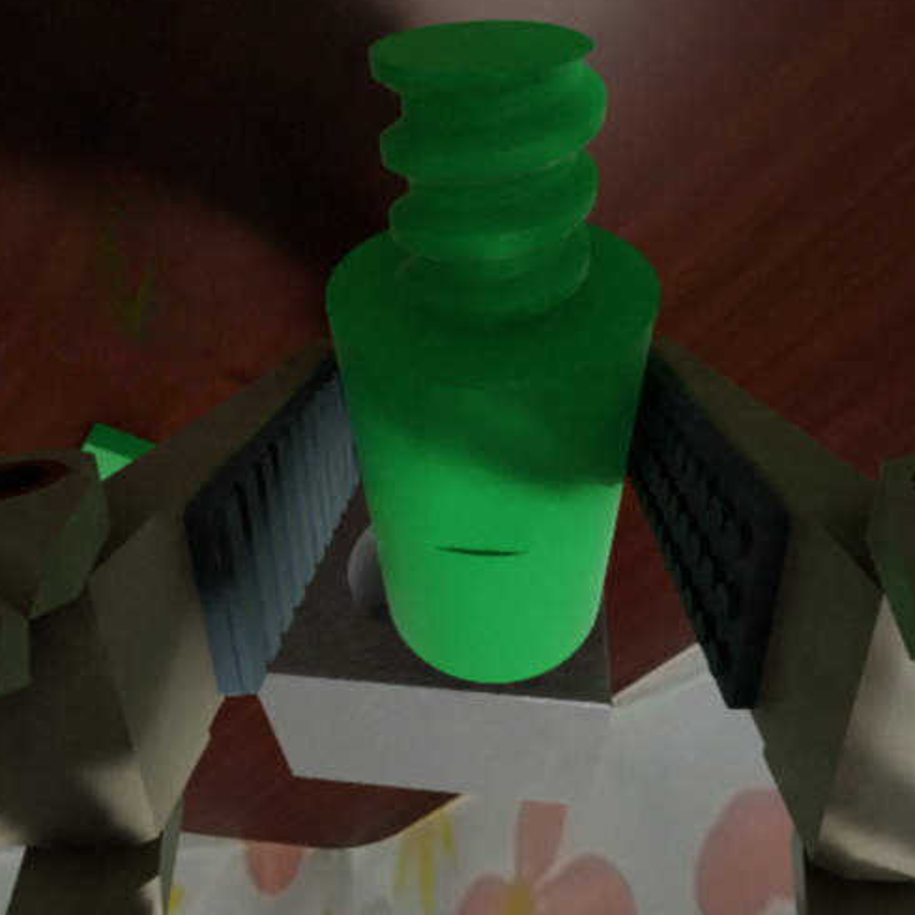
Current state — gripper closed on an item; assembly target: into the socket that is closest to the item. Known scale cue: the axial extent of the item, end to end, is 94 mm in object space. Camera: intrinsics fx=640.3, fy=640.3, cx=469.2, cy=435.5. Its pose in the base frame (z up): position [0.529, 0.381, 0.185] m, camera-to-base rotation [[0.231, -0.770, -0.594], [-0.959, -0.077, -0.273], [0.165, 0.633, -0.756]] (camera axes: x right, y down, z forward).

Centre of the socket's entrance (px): (434, 561)
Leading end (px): (493, 581)
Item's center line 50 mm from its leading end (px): (491, 384)
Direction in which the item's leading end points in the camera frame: [0.03, 0.73, 0.68]
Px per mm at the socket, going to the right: 3.7
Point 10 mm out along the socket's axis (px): (432, 537)
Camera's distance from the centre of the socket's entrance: 17.9 cm
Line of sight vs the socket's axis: 39 degrees
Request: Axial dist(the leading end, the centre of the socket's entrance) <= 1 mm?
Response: No
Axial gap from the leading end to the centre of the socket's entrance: 34.8 mm
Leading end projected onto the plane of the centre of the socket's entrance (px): (491, 673)
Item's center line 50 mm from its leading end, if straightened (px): (496, 372)
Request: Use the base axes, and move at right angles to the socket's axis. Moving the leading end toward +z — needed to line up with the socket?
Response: No
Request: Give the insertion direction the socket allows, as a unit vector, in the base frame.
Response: [-0.97, -0.25, 0.00]
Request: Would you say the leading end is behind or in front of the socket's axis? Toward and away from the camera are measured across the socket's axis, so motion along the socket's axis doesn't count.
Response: In front
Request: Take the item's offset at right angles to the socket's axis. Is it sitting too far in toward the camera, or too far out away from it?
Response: Too far in toward the camera
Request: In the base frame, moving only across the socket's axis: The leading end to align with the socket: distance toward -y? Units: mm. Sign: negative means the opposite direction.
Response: -8.8
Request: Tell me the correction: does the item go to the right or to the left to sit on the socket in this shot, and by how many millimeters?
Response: To the left, 13.3 millimeters
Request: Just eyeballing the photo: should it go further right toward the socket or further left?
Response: It should go further left.
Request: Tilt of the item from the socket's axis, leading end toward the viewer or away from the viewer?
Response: Away
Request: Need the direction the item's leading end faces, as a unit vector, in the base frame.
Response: [-0.96, -0.27, -0.05]
